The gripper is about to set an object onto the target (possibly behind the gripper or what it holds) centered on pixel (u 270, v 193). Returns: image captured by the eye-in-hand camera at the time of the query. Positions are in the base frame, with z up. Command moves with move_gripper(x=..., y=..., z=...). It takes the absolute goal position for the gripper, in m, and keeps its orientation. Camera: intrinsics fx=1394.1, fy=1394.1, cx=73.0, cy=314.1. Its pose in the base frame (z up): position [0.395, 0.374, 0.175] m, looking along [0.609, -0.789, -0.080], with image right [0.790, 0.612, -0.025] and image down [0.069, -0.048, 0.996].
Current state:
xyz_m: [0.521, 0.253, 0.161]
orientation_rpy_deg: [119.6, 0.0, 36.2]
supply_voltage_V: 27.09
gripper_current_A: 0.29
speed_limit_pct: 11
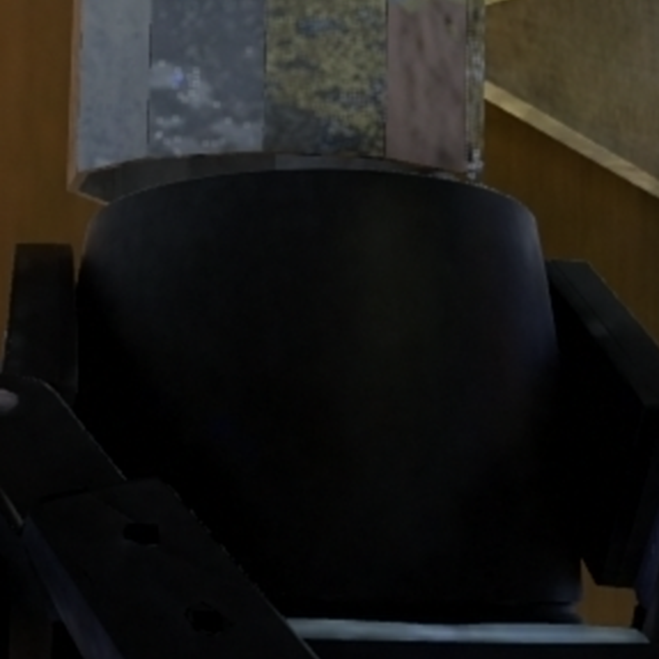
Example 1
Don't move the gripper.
move_gripper(x=0.521, y=0.253, z=0.161)
